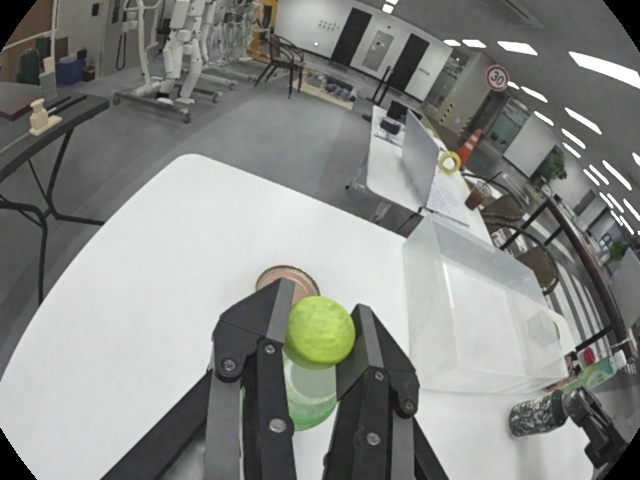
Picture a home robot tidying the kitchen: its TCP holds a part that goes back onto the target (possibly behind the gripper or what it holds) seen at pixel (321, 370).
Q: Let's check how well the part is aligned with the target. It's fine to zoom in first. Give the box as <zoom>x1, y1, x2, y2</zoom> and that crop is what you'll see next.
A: <zoom>240, 290, 380, 430</zoom>
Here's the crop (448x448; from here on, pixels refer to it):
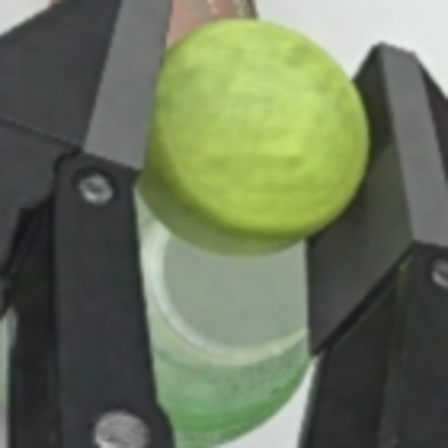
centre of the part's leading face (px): [235, 148]
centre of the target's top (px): [262, 257]
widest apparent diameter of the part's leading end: 226 px
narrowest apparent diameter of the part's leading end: 201 px
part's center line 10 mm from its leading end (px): [260, 124]
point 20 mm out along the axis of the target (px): [315, 223]
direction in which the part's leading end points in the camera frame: [-0.33, 0.62, 0.71]
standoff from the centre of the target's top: 18 mm
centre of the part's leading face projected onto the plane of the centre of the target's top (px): [197, 188]

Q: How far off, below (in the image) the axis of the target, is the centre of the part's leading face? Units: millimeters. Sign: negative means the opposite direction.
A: -10

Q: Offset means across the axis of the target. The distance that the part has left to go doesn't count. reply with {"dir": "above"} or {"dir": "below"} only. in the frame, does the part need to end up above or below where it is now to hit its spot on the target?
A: {"dir": "below"}

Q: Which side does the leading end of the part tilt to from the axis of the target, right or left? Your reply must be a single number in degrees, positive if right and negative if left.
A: 1

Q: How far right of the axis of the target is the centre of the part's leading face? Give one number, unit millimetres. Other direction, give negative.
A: -10

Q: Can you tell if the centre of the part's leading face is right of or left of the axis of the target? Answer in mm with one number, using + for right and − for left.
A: -10

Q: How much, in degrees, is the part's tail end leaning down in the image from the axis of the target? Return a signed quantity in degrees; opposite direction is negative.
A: 2
